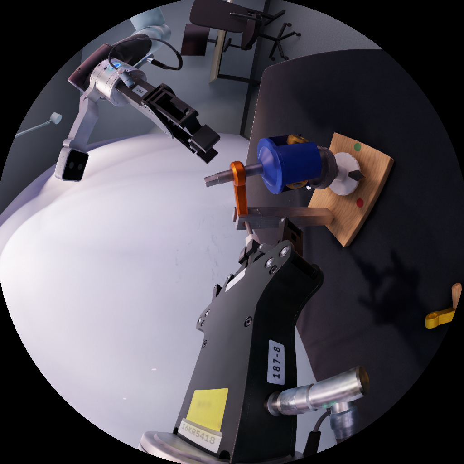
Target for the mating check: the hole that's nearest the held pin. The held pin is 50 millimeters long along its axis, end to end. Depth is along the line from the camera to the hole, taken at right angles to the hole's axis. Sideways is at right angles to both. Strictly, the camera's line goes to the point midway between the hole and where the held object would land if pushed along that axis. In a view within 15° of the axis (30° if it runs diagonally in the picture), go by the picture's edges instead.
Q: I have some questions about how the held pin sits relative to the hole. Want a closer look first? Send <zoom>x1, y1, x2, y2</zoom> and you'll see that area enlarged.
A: <zoom>190, 190, 290, 290</zoom>
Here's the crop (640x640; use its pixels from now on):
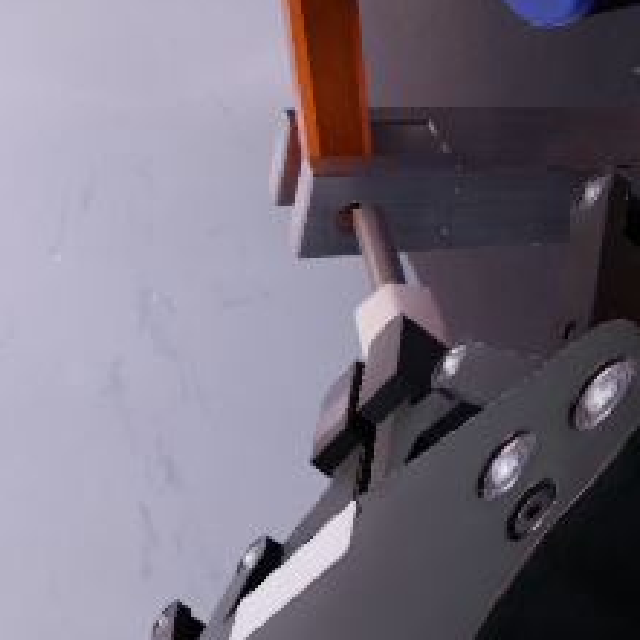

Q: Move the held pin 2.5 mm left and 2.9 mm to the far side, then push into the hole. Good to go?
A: No. Swing the held pin's tail end 6 degrees right and 8 degrees to the far side, pivoting on its leading end. Then make that move, and push it straight in.
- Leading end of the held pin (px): (368, 214)
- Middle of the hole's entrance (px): (354, 216)
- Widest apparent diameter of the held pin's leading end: 33 px
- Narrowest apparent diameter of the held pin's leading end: 27 px
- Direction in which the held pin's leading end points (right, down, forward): [-0.09, -0.60, 0.79]
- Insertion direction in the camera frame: [-0.23, -0.66, 0.72]

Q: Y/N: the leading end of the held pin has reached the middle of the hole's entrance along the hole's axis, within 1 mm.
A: No
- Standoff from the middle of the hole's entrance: 4.2 mm
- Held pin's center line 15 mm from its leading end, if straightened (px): (395, 269)
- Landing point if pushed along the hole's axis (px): (361, 200)
